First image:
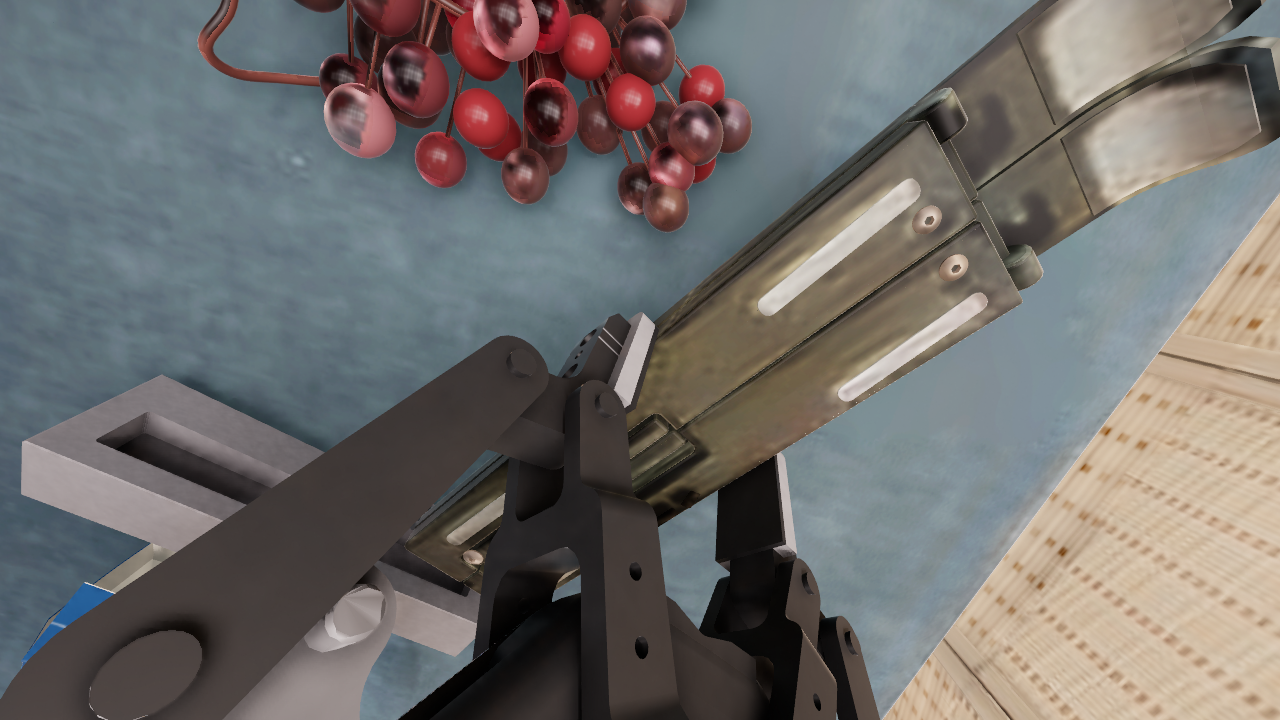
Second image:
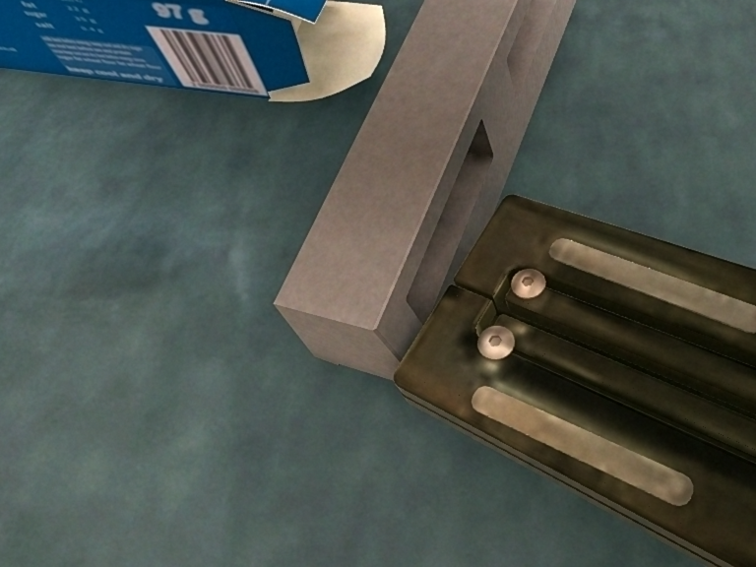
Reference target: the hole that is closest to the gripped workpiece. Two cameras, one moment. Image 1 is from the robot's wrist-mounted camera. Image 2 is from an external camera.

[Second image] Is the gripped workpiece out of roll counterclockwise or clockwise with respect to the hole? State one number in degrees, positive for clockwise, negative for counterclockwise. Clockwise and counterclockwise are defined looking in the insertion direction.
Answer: 1

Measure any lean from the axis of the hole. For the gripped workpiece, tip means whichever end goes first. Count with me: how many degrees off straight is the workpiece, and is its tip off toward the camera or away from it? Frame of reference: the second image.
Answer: 4 degrees, away from the camera.

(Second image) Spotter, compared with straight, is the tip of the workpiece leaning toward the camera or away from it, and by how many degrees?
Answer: Away from the camera, 4°

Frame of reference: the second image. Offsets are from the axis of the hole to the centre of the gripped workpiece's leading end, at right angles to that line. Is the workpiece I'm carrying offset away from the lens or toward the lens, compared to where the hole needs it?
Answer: It's offset toward the lens.

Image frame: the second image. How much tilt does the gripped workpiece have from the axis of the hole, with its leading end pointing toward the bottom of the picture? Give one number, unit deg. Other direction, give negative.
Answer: -9

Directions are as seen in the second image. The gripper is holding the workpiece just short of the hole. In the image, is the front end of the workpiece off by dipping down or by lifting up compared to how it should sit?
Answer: up
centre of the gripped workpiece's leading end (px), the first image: (468, 566)
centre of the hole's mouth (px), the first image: (412, 551)
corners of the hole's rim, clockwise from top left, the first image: (358, 505), (481, 561), (466, 597), (331, 540)
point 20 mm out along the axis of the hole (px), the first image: (432, 526)
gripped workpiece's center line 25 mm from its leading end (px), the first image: (506, 539)
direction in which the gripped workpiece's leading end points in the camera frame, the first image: [-0.74, 0.59, 0.33]
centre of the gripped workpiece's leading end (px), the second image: (457, 295)
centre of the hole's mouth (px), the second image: (453, 221)
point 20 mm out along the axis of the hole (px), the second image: (526, 233)
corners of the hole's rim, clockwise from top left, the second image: (481, 117), (494, 156), (424, 328), (405, 299)
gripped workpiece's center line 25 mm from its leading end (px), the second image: (551, 335)
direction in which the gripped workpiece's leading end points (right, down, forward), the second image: [-0.79, -0.35, 0.51]
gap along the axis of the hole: 10 mm
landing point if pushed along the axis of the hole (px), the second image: (422, 288)
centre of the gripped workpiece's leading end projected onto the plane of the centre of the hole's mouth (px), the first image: (458, 577)

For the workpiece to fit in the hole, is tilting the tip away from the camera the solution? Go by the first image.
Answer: Yes

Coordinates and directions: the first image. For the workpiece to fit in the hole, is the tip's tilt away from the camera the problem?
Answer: No
